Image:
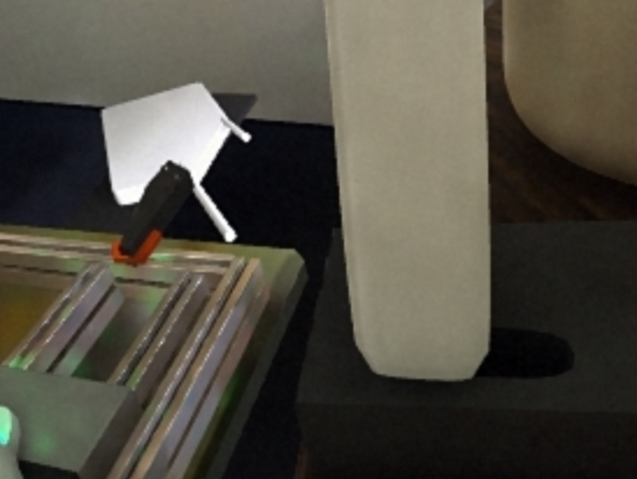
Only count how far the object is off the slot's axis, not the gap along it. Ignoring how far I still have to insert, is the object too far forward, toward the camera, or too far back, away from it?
It's too far forward.
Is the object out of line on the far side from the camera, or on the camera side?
On the camera side, 3.7 mm.
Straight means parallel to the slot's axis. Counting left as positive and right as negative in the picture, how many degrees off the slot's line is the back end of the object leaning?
-2°
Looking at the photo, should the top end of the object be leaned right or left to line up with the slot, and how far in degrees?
Left, 2°
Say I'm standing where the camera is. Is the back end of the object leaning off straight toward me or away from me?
Toward
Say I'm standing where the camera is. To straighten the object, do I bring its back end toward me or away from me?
Away
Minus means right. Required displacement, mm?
-7.8 mm
